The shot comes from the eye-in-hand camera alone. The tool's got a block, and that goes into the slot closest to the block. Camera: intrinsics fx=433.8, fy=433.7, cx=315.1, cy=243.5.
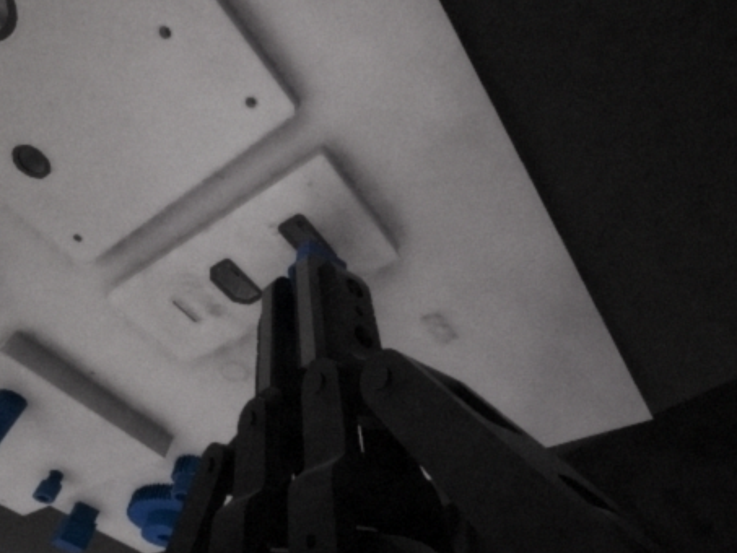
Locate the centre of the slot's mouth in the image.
(307, 242)

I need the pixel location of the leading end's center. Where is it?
(322, 255)

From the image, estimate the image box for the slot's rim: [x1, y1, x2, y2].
[283, 218, 331, 264]

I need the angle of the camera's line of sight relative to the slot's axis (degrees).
35°

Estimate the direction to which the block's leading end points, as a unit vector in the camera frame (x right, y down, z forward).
[0.06, -0.66, 0.75]

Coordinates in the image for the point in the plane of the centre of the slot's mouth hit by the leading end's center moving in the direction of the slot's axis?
(323, 243)

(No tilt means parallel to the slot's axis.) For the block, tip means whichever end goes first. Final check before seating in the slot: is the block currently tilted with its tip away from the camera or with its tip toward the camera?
It is tilted with its tip 7° toward the camera.

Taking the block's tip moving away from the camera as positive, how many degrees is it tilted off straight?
-7°

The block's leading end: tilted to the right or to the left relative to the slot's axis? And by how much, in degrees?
left, 2°

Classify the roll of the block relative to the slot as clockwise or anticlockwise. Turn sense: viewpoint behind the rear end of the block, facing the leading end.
anticlockwise
